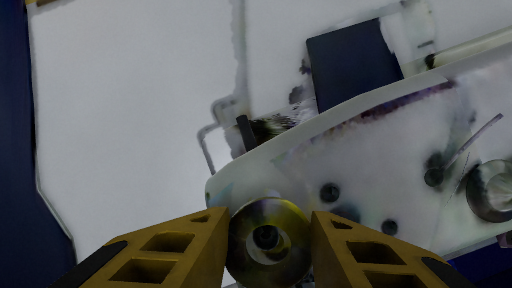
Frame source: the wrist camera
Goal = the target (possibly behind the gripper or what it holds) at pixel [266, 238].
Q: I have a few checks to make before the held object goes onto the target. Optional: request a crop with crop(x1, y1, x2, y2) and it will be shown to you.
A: crop(190, 118, 360, 288)
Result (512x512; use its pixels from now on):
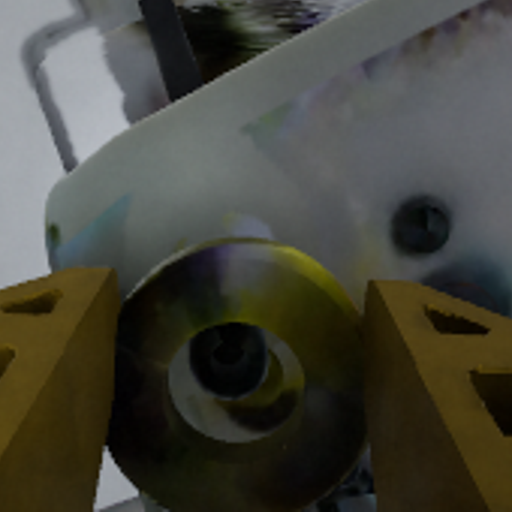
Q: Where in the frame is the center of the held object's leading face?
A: (233, 372)
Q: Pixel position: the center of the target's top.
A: (230, 361)
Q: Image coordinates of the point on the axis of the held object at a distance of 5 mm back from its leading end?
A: (231, 391)
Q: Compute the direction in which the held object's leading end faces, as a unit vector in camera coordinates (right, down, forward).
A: [0.07, -0.06, 1.00]
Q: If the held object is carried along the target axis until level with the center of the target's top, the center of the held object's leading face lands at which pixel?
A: (231, 360)
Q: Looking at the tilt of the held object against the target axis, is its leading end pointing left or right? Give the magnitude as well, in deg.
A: right, 5 degrees
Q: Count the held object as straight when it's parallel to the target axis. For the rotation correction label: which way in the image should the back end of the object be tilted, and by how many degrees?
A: Right, 5°
